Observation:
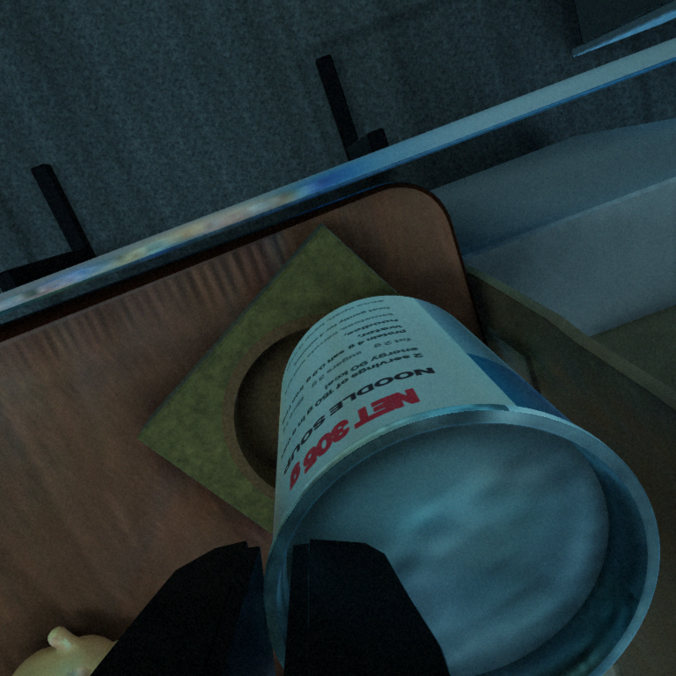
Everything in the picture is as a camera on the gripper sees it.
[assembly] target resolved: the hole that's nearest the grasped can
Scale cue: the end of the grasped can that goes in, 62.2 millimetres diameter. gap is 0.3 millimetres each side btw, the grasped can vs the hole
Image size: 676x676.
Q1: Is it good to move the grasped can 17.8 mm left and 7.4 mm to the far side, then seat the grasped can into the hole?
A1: Yes. It's already straight, so go ahead.
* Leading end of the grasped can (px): (385, 396)
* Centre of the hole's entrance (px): (331, 418)
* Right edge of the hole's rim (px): (424, 391)
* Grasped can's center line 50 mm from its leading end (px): (424, 492)
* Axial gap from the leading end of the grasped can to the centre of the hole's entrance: 11.9 mm
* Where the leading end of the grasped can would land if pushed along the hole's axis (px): (379, 382)
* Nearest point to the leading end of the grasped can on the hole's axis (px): (334, 434)
